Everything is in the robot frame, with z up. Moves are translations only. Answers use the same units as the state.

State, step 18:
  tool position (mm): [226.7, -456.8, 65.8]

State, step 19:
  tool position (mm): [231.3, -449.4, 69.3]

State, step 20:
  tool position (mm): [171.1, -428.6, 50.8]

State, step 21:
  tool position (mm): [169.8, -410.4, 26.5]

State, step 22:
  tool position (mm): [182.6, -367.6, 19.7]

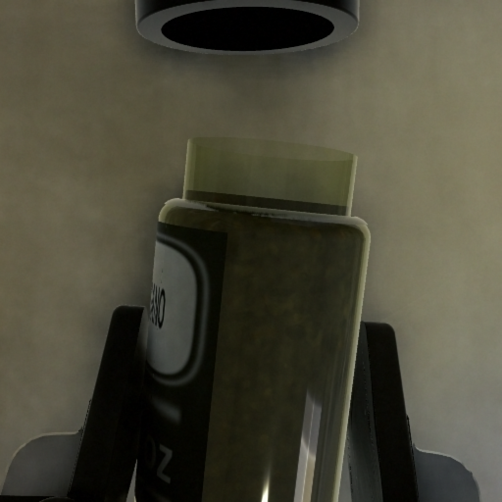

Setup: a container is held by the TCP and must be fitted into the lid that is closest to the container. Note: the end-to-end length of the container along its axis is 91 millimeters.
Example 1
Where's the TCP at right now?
[182.6, -367.6, 19.7]
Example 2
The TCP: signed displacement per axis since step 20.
[11.5, 61.0, -31.1]
